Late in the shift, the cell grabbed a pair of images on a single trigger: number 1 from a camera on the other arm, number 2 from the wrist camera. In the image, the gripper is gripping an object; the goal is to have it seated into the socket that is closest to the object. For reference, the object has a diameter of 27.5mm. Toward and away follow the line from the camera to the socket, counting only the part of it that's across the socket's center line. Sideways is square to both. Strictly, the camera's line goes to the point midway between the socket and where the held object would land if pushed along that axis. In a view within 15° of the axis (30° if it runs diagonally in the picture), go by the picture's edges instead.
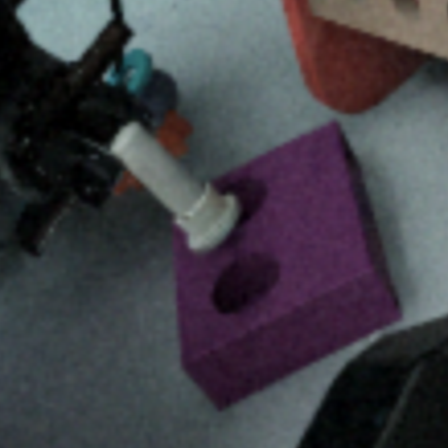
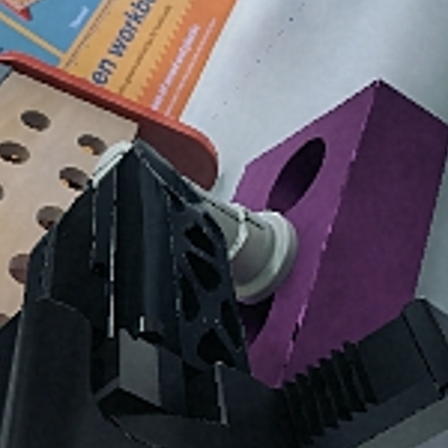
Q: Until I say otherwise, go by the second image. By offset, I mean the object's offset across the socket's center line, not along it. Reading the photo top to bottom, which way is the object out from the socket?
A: Toward the top

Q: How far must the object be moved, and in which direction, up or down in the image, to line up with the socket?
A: 17.1 mm down

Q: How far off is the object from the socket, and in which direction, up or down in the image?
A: 17.1 mm up

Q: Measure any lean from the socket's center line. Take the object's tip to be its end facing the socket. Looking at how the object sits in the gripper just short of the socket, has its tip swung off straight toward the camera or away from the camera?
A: Its tip has swung 16° away from the camera.

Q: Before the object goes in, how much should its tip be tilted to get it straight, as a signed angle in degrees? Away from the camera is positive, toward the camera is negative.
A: -16°

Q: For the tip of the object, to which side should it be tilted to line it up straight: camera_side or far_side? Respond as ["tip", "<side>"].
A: ["tip", "camera_side"]
